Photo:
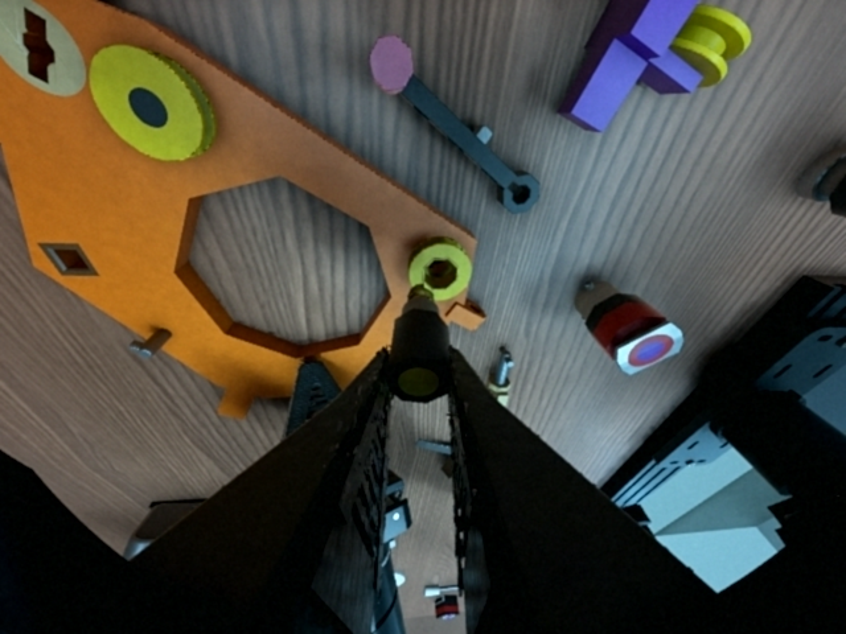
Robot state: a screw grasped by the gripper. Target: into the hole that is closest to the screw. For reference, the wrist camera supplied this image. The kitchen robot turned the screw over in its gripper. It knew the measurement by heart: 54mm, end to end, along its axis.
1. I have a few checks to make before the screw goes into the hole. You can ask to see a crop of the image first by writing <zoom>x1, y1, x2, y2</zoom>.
<zoom>350, 220, 510, 380</zoom>
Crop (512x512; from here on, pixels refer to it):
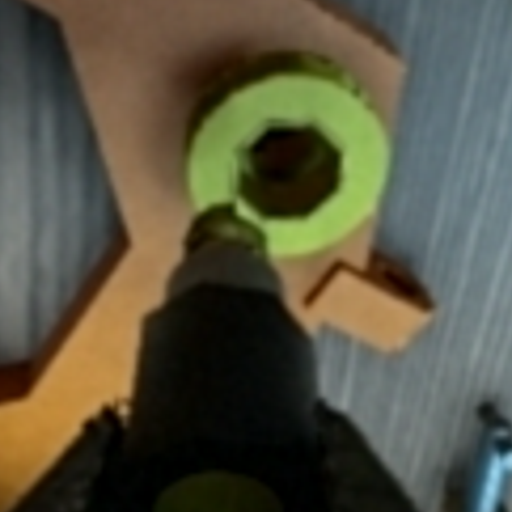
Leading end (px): (226,234)
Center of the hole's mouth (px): (288,173)
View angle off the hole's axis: 29°
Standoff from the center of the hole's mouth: 24 mm
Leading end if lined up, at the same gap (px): (311,249)
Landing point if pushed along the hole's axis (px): (213,158)
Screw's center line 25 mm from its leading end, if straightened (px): (244,341)

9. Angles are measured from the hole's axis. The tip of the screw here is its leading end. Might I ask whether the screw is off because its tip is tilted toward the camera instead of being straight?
No

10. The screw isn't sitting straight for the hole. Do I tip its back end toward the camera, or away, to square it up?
Away

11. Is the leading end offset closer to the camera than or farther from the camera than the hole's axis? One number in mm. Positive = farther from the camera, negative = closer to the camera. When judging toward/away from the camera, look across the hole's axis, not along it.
-6

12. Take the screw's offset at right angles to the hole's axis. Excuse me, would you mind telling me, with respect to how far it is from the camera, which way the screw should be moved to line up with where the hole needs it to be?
Farther from the camera

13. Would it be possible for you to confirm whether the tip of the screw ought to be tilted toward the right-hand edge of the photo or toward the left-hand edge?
It ought to be tilted toward the left-hand edge.

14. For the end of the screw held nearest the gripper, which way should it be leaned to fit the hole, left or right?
right
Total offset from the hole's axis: 13 mm
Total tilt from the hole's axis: 6°
